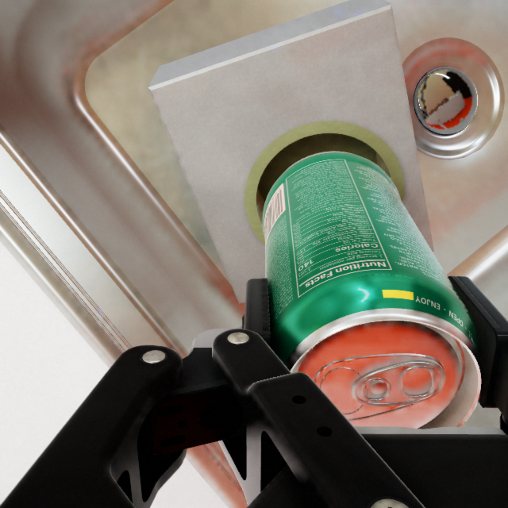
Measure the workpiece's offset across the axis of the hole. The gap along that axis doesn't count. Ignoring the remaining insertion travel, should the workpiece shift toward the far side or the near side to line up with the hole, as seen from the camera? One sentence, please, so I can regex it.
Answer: It should shift toward the far side.
